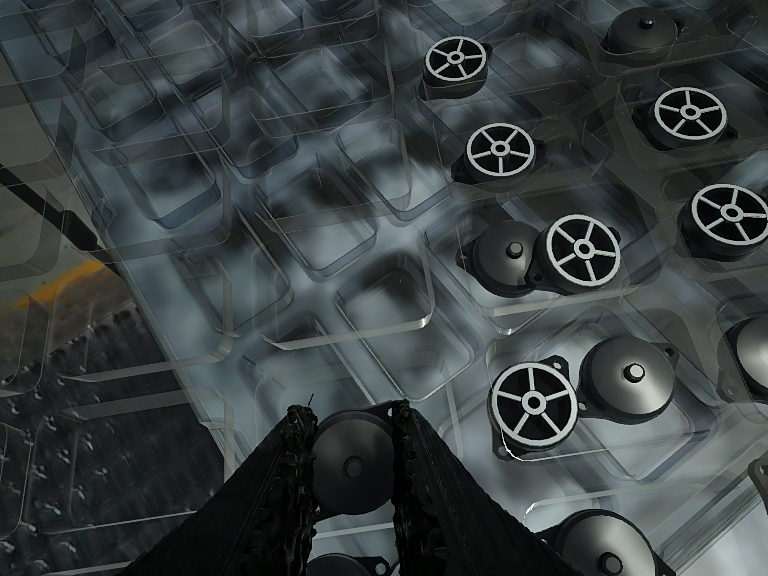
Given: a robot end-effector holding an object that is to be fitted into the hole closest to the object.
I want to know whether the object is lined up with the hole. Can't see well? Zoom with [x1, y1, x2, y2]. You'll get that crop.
[200, 216, 560, 576]
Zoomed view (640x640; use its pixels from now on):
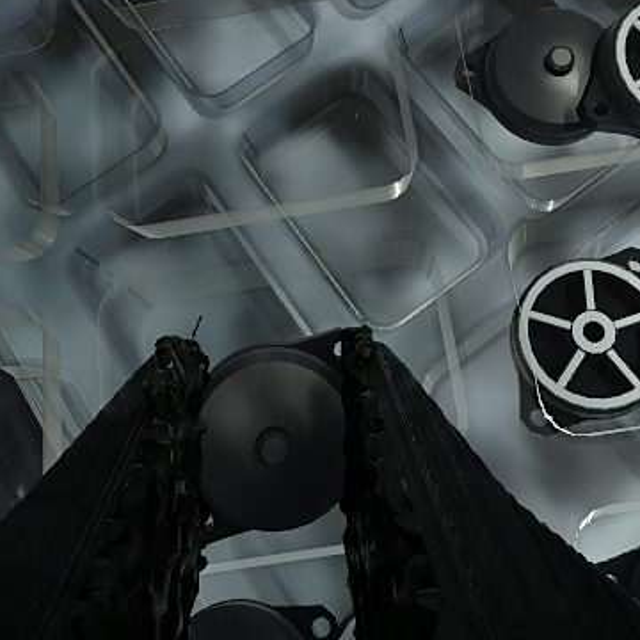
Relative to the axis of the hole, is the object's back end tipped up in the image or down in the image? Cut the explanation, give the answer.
down
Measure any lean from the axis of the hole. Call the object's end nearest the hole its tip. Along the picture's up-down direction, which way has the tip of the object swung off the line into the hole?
Upward
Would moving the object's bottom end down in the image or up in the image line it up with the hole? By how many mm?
up, 8 mm
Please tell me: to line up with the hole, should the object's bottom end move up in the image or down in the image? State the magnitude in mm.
up, 8 mm
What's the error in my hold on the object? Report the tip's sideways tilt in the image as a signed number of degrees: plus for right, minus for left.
-9°
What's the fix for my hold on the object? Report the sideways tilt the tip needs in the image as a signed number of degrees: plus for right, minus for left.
9°
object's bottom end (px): [274, 429]
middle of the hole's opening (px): [279, 363]
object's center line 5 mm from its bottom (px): [274, 441]
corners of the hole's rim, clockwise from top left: [101, 282], [435, 228], [479, 455], [109, 511]
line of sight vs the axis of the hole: 13 deg
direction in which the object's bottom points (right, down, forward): [-0.06, 0.09, 0.99]
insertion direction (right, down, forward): [0.10, 0.40, 0.91]
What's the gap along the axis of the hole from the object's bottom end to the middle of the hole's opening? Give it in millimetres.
Hard to tell when looking along the axis: about 0 to 11 mm. A side view would help.
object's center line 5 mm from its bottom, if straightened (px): [266, 424]
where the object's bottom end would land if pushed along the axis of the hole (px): [281, 434]
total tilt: 21 deg
